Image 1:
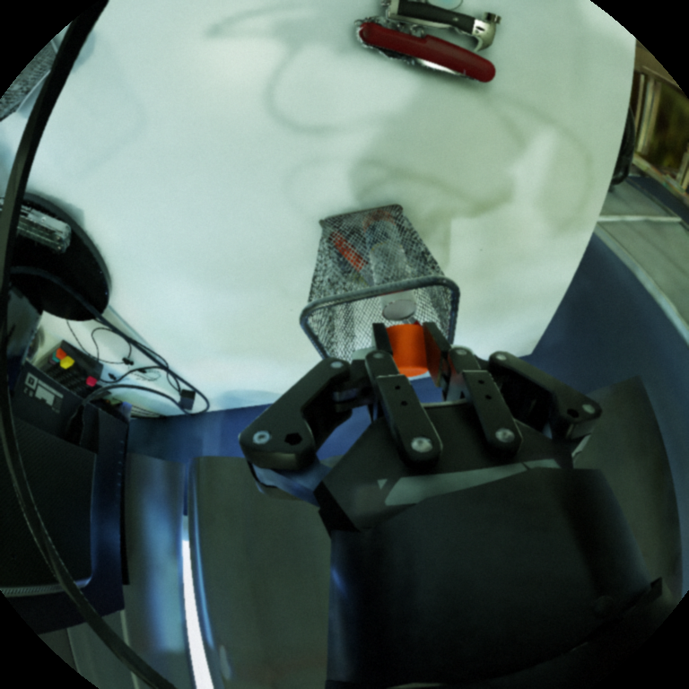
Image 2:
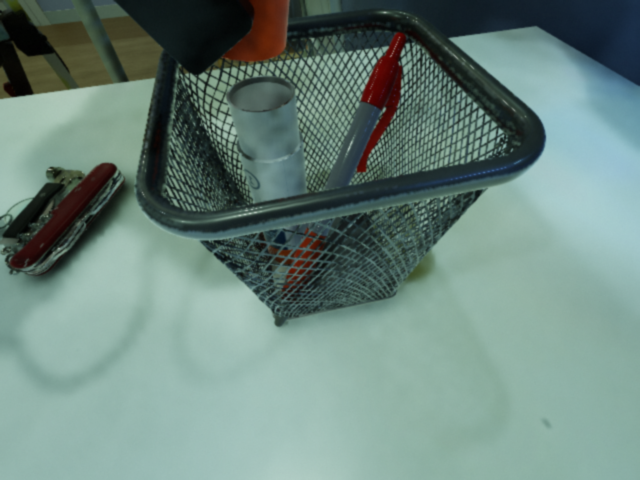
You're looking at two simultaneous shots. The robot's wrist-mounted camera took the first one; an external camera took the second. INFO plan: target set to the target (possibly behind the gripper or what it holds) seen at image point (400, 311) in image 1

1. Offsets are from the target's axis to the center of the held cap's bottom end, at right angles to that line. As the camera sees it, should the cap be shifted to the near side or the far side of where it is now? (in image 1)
the far side
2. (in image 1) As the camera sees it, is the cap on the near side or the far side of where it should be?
the near side
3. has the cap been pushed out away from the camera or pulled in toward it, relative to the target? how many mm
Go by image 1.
pulled in toward the camera, 3.3 mm
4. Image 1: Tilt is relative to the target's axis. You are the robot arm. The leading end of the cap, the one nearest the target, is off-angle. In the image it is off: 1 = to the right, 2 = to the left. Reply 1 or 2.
1
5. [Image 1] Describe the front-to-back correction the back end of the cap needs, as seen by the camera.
Leaning toward the camera
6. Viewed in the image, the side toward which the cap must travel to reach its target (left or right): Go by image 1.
Right
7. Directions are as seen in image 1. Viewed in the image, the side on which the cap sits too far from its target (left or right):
Left
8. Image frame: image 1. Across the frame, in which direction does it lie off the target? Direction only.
left
